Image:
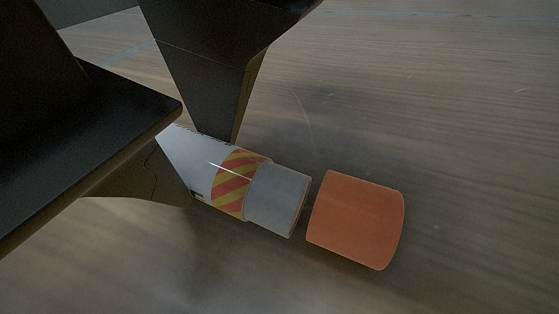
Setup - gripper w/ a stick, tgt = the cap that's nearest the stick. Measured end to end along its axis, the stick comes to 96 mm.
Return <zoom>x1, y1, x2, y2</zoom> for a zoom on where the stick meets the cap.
<zoom>140, 50, 390, 300</zoom>
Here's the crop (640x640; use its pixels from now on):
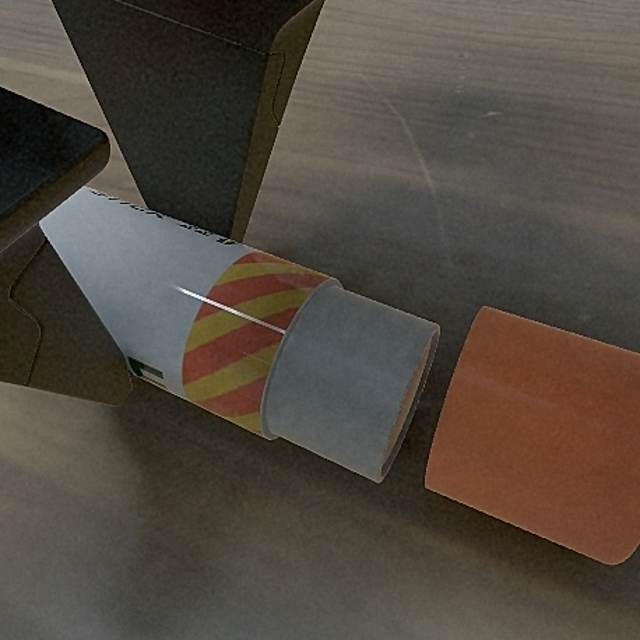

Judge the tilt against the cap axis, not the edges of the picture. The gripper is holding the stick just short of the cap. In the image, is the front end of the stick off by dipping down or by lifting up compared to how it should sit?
down

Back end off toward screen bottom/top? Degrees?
Toward screen top, 2°

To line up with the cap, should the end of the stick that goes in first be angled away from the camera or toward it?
toward

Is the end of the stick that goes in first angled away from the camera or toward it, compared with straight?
away

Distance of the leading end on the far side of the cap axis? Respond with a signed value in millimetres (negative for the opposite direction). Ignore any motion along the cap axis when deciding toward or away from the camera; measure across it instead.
-0.2

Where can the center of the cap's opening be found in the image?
(457, 394)

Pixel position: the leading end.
(411, 402)

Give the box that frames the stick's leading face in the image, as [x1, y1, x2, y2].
[378, 325, 440, 483]

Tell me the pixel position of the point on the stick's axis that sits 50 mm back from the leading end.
(145, 289)

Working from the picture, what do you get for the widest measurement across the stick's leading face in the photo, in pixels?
169 px

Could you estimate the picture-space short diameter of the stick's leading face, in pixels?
15 px

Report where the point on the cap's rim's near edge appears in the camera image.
(448, 389)

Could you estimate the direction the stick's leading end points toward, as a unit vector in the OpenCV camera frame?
[0.91, 0.33, -0.27]

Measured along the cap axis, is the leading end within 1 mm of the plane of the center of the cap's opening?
No

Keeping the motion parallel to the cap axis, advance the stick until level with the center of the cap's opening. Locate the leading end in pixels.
(449, 417)

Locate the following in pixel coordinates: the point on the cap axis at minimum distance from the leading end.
(419, 380)

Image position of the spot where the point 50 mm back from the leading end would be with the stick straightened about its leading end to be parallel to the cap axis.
(152, 304)
